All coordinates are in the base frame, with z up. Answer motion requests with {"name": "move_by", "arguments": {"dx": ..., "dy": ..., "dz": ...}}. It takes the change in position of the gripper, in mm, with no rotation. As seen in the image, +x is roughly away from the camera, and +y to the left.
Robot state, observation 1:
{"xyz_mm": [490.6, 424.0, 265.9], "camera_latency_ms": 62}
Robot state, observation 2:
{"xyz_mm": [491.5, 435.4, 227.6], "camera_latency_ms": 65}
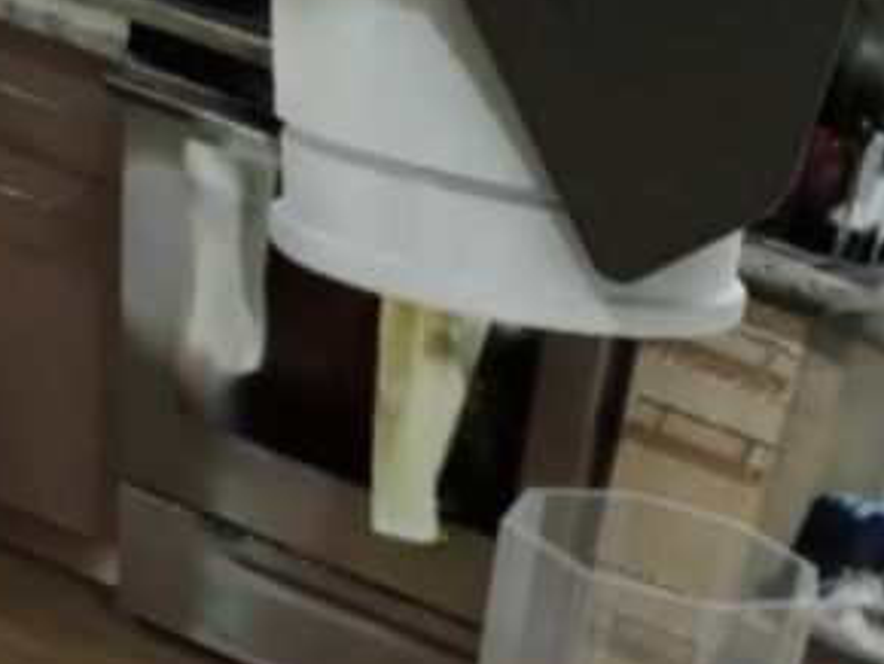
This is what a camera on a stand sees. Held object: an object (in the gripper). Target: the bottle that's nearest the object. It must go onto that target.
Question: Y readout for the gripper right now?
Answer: 435.4

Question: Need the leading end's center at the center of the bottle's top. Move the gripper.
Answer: {"name": "move_by", "arguments": {"dx": 1.2, "dy": -14.5, "dz": -16.0}}
